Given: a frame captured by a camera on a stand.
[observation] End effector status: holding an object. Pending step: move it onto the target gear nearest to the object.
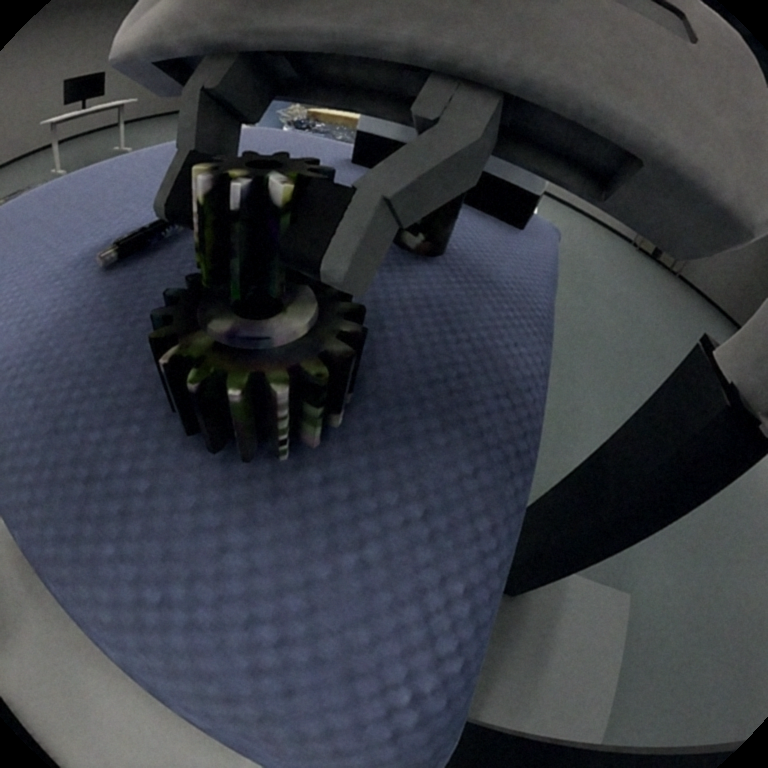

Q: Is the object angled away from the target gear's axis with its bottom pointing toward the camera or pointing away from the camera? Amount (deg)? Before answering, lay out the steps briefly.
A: If it were straight, the object would be seen about 60° from end-on
It's seen about 60° from end-on
Its upper end leans 60 - 60 = 0°
Answer: 0 deg

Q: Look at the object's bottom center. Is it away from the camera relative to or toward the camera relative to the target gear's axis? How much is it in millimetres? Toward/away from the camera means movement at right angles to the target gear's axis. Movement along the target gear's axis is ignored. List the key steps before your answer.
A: Bottom at (258, 265), target gear at (257, 300)
Gap along the axis ≈ 2.5 mm
Pushed straight on, it lands at (258, 274)
Its miss has a component of 26.0 px away from the camera
Scale that way ≈ 2.34 px/mm
Offset = 26.0 / 2.34 = 11.1 mm
Answer: Away, 11.1 mm

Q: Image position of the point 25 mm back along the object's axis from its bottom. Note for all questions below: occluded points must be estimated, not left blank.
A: (264, 163)

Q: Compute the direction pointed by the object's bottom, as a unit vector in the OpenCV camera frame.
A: [-0.23, 0.65, 0.72]

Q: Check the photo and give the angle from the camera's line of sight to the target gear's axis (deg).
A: 55 deg

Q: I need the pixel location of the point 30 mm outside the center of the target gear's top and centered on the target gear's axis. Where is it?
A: (263, 164)

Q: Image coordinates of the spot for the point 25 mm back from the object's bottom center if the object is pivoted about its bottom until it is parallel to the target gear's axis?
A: (264, 163)

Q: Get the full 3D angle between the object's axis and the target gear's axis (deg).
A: 1 deg
